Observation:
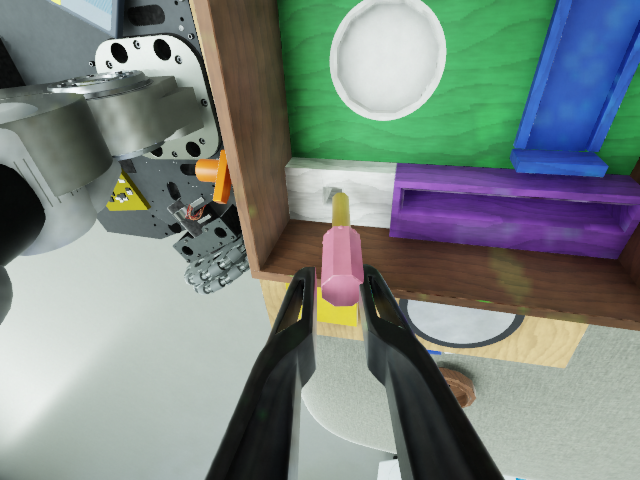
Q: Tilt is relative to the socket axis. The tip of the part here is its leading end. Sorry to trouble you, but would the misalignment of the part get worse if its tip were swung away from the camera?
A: Yes
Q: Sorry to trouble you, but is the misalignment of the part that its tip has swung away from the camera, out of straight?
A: Yes
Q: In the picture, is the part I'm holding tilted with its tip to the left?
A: Yes
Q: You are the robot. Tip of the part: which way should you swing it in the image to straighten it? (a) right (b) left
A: a
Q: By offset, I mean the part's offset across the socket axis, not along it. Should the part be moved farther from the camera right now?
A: Yes
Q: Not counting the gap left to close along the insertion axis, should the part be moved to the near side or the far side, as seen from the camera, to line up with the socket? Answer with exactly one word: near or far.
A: far
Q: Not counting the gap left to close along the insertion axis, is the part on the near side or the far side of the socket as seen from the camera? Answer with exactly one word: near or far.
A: near
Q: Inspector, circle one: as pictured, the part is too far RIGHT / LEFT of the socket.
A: Right
